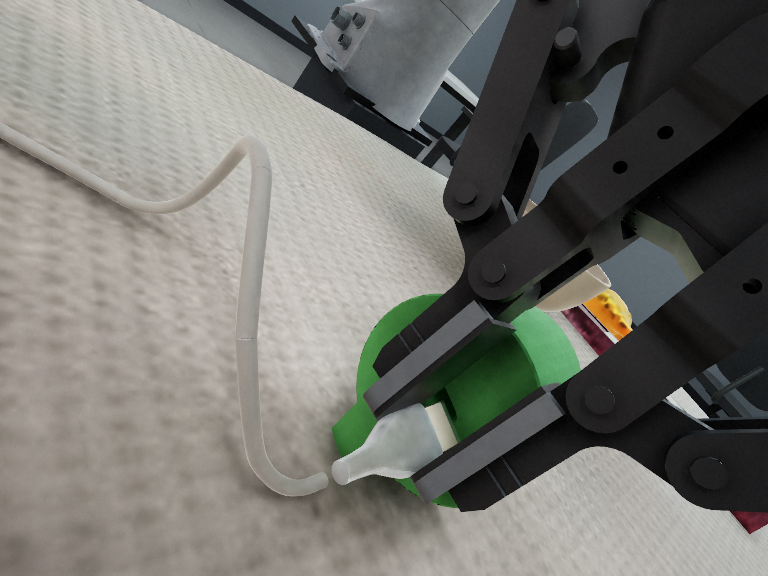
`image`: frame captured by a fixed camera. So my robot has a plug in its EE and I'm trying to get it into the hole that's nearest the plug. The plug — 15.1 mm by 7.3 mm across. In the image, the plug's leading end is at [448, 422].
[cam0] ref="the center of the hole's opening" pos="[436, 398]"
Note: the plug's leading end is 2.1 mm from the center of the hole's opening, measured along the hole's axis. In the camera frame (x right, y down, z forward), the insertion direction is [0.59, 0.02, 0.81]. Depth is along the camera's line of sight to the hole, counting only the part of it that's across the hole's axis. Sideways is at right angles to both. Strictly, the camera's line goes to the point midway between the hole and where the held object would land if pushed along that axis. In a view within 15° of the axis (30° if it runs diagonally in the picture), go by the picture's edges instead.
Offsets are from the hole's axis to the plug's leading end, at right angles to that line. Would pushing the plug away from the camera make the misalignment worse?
No

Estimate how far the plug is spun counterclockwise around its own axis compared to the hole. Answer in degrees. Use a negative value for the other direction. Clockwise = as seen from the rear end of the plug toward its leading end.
-1.5

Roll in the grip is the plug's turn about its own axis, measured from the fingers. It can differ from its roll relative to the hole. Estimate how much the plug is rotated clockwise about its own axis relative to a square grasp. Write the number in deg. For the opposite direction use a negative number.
+13.5

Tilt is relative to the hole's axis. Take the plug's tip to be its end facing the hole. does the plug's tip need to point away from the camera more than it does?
yes

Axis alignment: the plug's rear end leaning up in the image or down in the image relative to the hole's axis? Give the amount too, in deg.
Down, 0.5°

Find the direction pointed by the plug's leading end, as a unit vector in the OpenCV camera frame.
[0.60, 0.00, 0.80]

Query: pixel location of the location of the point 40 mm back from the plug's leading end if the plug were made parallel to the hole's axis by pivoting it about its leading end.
[356, 463]

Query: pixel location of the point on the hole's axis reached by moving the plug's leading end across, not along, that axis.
[433, 400]

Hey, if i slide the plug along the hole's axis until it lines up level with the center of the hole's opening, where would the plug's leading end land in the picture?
[451, 420]
